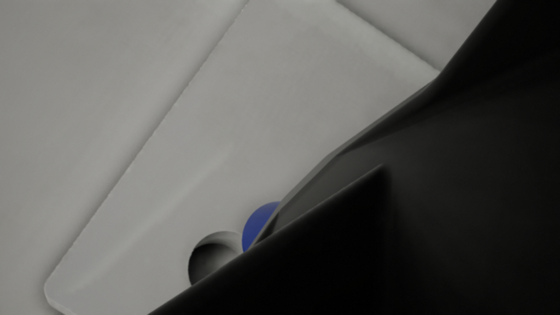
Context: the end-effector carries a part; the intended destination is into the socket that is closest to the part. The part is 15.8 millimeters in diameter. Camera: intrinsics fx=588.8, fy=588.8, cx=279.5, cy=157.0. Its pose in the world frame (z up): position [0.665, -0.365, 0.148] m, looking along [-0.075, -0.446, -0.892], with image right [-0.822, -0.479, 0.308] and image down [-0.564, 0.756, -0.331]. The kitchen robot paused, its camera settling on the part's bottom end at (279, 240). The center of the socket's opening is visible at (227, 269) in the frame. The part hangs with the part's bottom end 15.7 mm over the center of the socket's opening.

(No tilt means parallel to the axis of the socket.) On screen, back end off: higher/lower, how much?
Lower, 14°
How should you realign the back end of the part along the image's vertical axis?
Tilt it up
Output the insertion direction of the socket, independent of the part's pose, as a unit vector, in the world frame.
[0.00, 0.00, -1.00]
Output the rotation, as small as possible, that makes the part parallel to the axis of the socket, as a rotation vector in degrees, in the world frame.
[12, 7, 0]
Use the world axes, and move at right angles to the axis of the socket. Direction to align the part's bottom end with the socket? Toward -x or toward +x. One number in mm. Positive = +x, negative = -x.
+4
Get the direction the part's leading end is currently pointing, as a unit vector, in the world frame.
[0.11, -0.21, -0.97]
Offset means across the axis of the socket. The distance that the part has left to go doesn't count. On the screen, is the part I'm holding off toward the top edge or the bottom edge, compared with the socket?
top
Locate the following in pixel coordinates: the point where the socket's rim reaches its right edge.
(264, 271)
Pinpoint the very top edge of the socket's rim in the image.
(228, 231)
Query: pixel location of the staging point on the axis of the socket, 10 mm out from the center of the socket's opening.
(238, 261)
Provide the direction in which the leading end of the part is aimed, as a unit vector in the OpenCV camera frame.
[-0.29, 0.10, 0.95]
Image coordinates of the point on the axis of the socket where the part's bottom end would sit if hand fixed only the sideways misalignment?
(245, 256)
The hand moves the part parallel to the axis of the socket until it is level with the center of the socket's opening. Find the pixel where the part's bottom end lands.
(257, 254)
